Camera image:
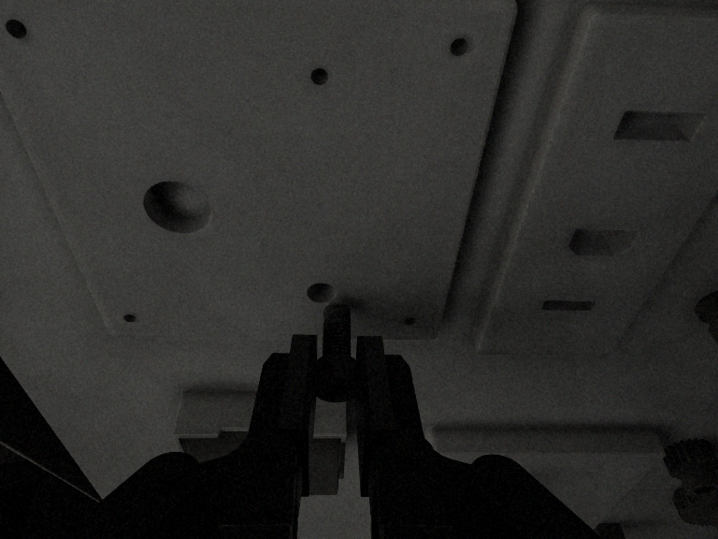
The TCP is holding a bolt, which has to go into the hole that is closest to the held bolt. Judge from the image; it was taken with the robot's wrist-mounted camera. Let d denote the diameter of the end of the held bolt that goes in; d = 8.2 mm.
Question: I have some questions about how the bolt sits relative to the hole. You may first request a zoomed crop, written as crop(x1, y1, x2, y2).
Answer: crop(240, 270, 400, 430)
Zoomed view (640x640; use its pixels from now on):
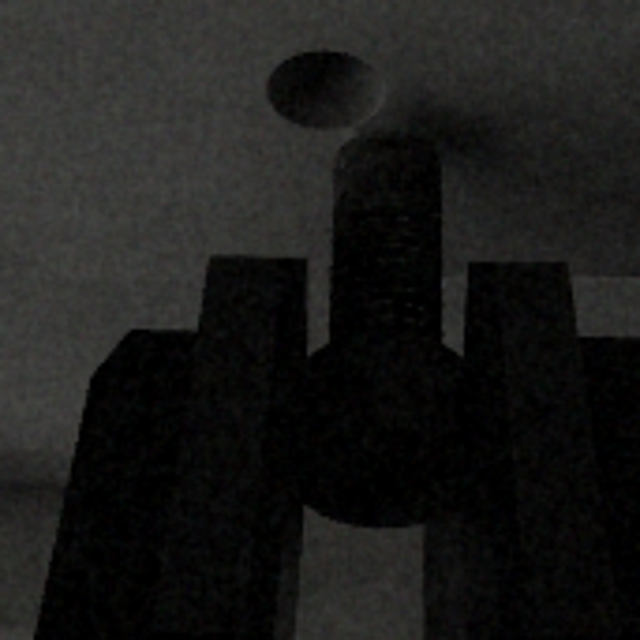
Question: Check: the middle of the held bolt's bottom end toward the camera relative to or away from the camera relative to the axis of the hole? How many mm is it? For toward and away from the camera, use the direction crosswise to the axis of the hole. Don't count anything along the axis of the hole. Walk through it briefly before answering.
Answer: Leading end at (387, 163), hole at (326, 92)
Gap along the axis ≈ 4.4 mm
Pushed straight in, it lands at (388, 121)
Its miss has a component of 28.4 px away from the camera
Scale that way ≈ 8.62 px/mm
Offset = 28.4 / 8.62 = 3.3 mm
=> Away, 3.3 mm
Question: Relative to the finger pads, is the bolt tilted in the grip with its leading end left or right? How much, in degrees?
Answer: 0 deg
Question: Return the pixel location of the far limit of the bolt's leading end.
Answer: (386, 198)
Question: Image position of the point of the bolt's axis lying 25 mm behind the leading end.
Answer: (384, 440)
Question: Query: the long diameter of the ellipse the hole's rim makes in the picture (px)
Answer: 115 px
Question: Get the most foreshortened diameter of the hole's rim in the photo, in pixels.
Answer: 77 px
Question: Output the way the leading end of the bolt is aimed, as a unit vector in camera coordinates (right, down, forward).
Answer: [-0.02, -0.71, 0.71]
